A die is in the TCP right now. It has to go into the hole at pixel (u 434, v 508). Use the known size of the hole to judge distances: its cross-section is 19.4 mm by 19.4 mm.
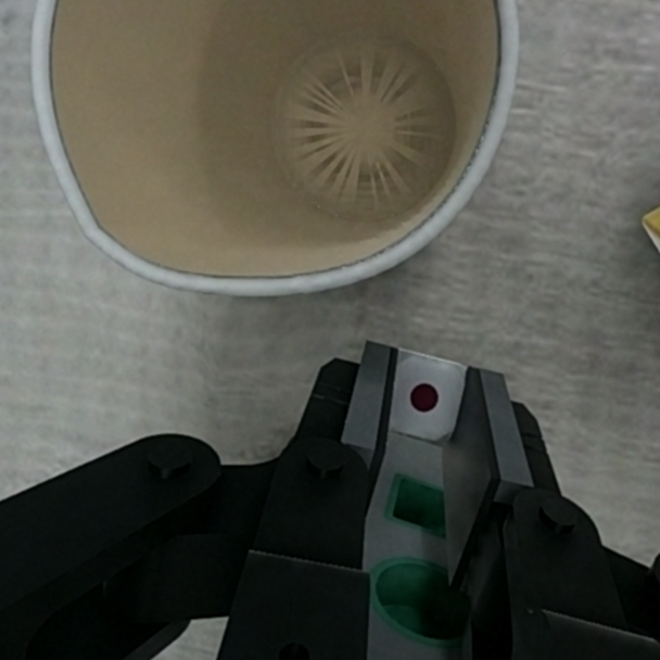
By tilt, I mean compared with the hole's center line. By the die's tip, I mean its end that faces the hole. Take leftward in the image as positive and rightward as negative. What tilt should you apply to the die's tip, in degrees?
4°

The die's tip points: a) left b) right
b

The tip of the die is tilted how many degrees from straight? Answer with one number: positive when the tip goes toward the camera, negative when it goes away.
+13°

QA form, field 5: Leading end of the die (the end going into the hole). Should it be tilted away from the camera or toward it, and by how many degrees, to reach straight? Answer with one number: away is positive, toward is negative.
13°

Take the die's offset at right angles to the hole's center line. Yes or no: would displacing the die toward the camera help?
No

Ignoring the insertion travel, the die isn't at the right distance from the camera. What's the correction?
Move it farther from the camera.

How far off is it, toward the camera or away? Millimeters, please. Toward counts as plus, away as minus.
+15.9 mm

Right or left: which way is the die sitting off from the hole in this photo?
left

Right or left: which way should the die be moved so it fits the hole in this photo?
right
